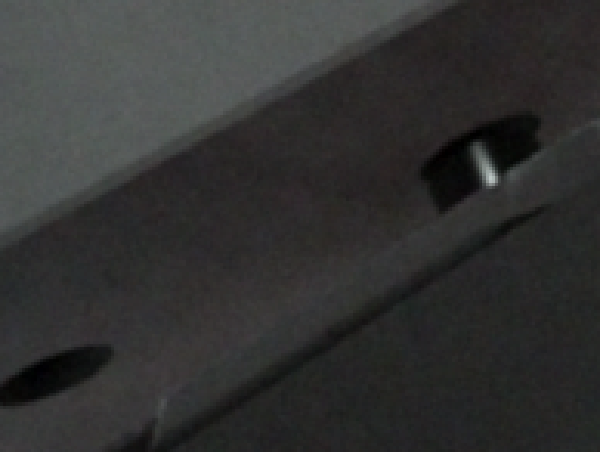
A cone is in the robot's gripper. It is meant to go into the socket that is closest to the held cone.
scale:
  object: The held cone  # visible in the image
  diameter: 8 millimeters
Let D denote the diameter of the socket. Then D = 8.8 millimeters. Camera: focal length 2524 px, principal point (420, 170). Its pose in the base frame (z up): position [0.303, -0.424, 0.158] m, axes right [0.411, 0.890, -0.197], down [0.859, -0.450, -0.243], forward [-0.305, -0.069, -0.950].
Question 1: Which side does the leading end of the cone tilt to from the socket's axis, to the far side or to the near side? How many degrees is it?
Far side, 6°

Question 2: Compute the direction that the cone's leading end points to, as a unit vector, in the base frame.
[-0.99, -0.01, -0.11]

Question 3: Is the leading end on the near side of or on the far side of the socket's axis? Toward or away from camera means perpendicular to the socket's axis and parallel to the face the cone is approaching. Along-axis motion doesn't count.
Far side

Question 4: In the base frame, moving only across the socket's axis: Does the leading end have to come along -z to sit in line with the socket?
No

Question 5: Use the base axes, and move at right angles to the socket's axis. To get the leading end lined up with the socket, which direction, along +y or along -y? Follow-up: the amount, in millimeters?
+y, 0.4 mm

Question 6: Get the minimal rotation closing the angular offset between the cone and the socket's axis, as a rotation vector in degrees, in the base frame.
[0, 6, -1]

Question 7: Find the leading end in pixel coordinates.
(482, 163)

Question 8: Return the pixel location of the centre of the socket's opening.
(480, 148)

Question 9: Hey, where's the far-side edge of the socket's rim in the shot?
(489, 166)

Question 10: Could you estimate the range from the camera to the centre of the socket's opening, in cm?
16.3 cm

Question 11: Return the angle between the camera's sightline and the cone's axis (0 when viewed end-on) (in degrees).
66°

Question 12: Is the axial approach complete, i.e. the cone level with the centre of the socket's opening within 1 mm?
Yes

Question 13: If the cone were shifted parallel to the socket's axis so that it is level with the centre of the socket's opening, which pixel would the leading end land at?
(479, 157)

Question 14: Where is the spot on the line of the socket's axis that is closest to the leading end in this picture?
(483, 154)

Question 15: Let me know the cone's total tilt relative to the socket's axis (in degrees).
6°
